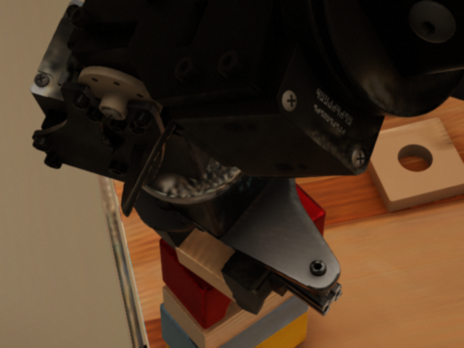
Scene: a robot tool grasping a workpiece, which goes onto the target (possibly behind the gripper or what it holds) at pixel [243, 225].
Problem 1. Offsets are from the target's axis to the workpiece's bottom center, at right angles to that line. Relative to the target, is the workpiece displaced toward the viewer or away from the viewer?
Toward the viewer
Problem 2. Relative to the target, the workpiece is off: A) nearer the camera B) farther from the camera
A
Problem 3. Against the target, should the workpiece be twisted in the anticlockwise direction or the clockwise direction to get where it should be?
clockwise
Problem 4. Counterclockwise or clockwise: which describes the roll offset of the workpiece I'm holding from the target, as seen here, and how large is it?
Counterclockwise, 14°.
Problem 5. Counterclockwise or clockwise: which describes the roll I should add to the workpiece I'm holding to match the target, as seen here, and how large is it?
Clockwise, 14°.
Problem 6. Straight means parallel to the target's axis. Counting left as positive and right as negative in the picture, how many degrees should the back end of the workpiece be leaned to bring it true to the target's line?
-3°
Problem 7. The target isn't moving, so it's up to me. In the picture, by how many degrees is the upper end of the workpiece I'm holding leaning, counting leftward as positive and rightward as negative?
3°
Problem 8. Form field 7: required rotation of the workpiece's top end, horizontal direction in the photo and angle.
Right, 3°
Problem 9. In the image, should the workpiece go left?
No
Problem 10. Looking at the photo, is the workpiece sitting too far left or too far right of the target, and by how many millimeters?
Too far left, 4 mm
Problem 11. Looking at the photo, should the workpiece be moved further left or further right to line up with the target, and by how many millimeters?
Further right, 4 mm
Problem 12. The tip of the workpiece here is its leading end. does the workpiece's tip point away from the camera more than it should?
yes
